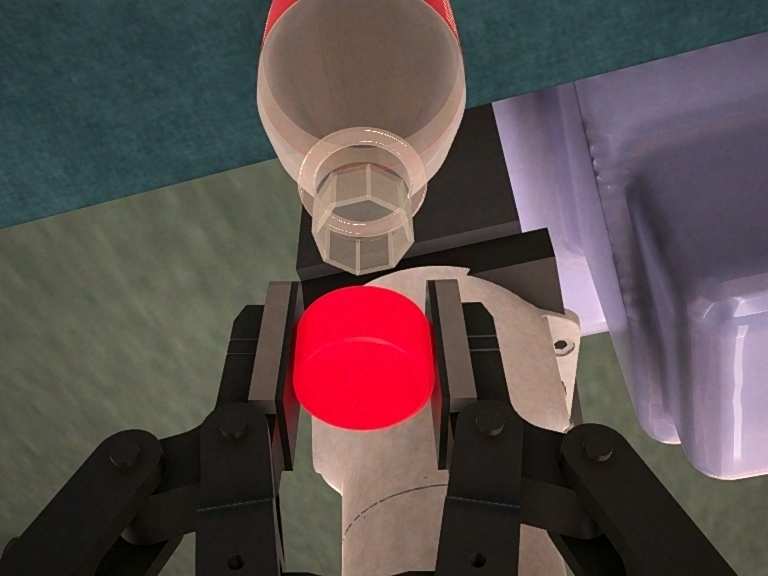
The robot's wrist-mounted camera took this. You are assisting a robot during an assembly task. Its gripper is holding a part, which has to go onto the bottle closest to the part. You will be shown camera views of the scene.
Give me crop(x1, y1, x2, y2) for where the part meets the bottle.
crop(220, 200, 490, 470)
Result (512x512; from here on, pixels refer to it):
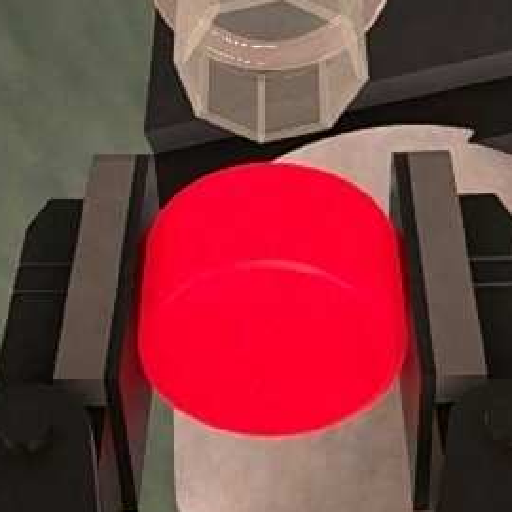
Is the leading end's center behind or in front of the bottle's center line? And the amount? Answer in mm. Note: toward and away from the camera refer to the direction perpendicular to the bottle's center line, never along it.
Behind, 9.3 mm
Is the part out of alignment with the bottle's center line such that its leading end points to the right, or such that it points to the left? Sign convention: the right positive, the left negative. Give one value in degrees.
0
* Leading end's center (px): (272, 250)
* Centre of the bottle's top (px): (271, 69)
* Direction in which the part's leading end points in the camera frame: [-0.02, -0.66, 0.75]
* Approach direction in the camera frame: [-0.02, -0.66, 0.75]
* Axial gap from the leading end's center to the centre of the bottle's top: 22.4 mm
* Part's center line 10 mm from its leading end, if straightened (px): (272, 313)
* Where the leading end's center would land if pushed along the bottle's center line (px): (272, 127)
